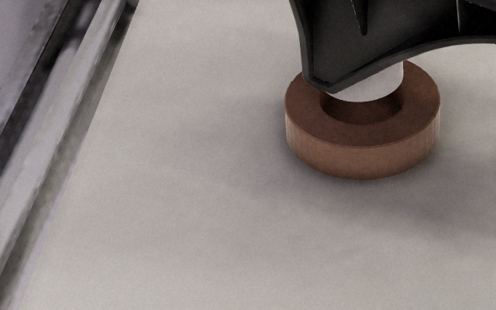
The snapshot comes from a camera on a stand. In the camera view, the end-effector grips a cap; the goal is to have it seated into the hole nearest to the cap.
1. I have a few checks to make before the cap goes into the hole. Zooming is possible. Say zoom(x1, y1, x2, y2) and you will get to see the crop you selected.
zoom(270, 20, 410, 160)
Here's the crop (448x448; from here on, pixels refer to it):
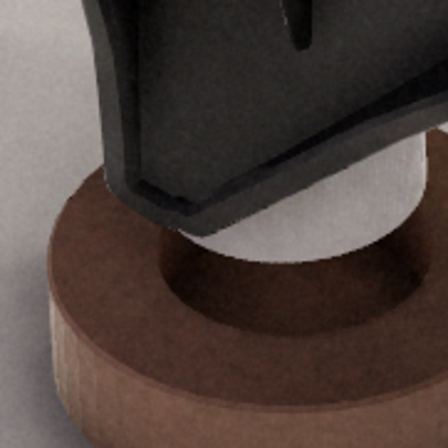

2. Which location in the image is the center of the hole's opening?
(294, 247)

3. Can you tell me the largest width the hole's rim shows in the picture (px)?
276

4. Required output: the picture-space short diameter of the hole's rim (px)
170

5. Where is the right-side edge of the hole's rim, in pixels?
(433, 244)

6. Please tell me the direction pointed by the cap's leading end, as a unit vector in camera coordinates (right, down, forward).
[0.11, 0.77, 0.63]

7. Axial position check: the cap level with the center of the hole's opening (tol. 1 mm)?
No

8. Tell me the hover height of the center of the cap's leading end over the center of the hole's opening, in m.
0.0058

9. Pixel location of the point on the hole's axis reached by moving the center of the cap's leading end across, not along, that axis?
(293, 206)

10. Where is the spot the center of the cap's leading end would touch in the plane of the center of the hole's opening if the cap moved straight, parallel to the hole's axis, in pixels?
(293, 223)

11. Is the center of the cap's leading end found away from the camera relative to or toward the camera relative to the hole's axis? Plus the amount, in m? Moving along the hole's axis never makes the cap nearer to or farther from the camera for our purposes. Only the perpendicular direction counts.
0.0045 m away

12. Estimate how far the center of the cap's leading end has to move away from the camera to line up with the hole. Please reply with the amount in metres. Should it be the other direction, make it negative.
-0.0045

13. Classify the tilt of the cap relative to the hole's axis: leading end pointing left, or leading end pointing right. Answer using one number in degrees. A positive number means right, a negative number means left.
+2

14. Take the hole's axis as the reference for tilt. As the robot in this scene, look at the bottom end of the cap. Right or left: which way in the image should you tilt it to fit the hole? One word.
left
